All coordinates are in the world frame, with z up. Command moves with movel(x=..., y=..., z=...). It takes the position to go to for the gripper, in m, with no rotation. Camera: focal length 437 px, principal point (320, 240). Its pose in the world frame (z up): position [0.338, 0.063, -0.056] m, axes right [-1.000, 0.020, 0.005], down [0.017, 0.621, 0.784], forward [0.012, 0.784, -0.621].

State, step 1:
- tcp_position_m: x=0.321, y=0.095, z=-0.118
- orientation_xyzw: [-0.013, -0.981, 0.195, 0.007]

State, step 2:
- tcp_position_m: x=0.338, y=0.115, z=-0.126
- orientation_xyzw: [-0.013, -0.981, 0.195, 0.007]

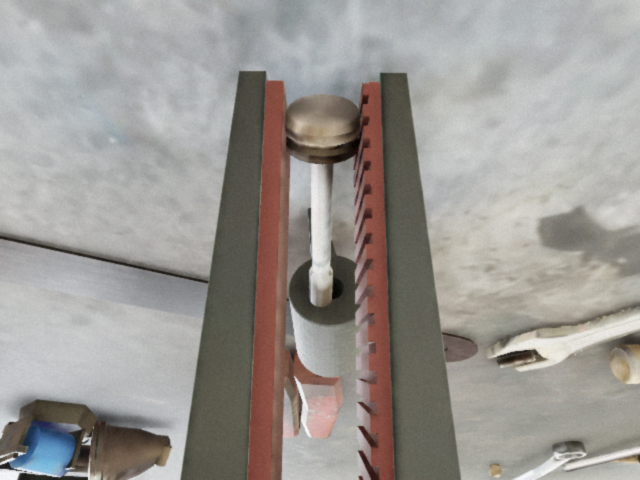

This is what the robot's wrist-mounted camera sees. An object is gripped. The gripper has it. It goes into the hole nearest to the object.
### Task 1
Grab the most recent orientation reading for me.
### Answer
[-0.013, -0.981, 0.195, 0.007]
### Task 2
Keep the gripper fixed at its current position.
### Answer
movel(x=0.338, y=0.115, z=-0.126)
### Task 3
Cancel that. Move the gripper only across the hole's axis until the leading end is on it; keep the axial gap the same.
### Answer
movel(x=0.335, y=0.115, z=-0.130)
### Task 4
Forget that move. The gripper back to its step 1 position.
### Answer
movel(x=0.321, y=0.095, z=-0.118)
